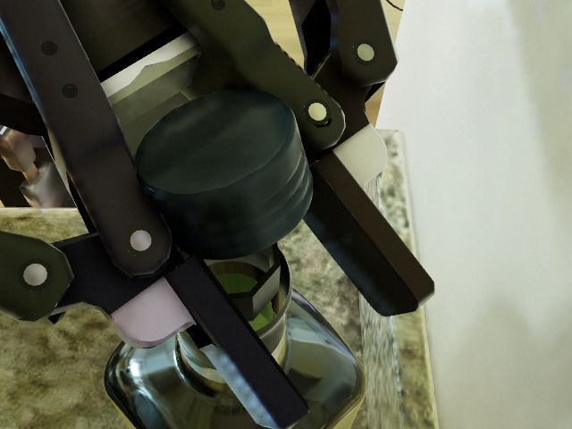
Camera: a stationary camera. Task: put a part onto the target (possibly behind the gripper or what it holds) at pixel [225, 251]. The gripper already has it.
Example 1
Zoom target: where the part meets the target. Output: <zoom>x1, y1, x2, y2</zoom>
<zoom>80, 110, 390, 420</zoom>
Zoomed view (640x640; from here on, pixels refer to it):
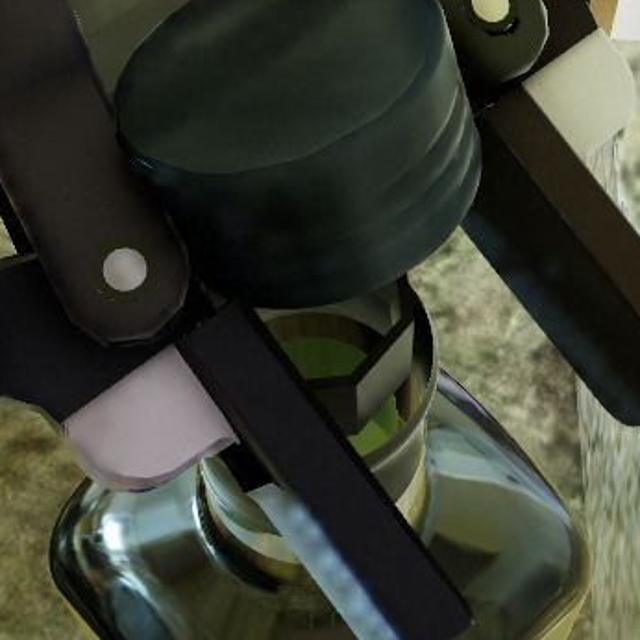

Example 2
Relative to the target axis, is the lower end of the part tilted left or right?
Right

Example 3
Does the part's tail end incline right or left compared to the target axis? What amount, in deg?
Left, 14°

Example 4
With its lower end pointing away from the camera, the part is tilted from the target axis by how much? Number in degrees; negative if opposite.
-15

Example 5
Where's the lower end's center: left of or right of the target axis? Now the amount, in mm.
Right, 3 mm

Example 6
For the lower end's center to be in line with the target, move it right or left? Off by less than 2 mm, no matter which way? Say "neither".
Left

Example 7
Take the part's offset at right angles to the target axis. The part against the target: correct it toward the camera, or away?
away

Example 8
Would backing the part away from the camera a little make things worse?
No
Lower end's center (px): (326, 188)
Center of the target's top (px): (300, 292)
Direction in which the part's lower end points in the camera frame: [0.24, 0.69, 0.68]
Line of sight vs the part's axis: 49°
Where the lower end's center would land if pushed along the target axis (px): (330, 296)
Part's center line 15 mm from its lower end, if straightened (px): (322, 99)
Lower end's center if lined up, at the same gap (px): (291, 183)
